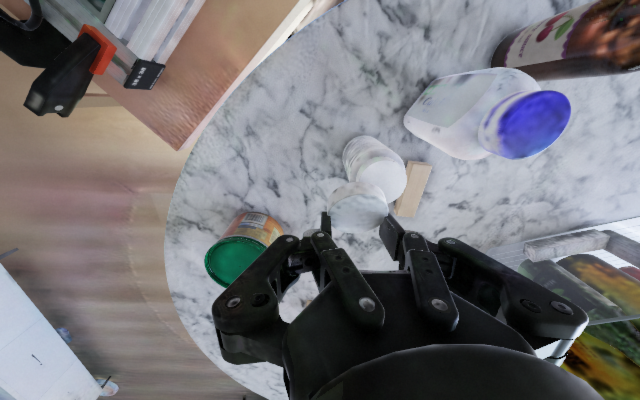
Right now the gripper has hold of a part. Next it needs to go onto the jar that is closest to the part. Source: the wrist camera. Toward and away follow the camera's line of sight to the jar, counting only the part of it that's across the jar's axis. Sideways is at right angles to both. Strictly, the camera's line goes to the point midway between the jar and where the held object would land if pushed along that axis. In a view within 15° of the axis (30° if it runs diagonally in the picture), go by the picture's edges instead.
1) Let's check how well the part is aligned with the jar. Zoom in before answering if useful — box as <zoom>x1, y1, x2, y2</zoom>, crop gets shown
<zoom>250, 120, 430, 300</zoom>
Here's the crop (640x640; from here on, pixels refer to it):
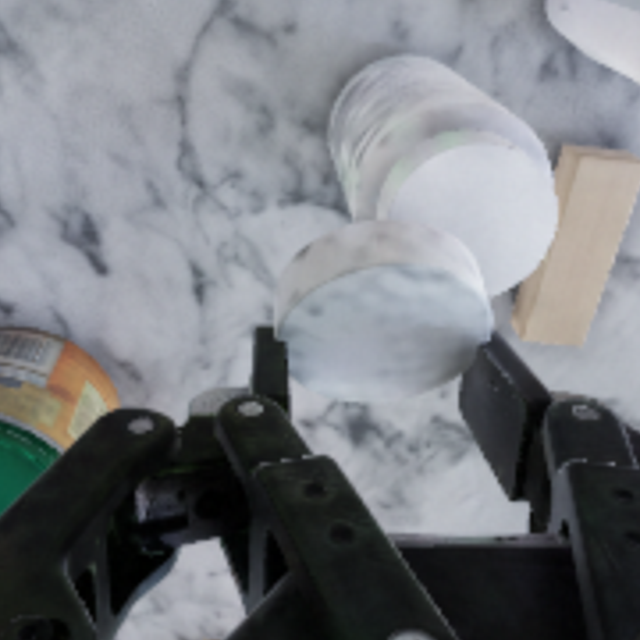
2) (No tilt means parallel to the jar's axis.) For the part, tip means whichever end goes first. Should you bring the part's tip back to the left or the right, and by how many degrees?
The left, 9°
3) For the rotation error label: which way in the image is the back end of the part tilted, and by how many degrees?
Left, 9°
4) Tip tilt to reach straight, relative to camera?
16° away from the camera.
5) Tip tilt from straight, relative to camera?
16° toward the camera.
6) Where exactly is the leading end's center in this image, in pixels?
(375, 296)
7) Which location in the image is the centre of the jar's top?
(470, 226)
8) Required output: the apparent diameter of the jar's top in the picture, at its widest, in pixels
178 px
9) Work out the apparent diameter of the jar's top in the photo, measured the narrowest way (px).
151 px
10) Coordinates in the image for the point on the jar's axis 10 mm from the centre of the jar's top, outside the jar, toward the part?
(482, 242)
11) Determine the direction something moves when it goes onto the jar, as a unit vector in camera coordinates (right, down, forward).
[0.01, -0.44, 0.90]
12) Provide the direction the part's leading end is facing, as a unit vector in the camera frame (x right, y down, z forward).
[0.00, -0.70, 0.72]
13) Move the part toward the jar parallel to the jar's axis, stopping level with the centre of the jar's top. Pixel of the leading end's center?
(367, 270)
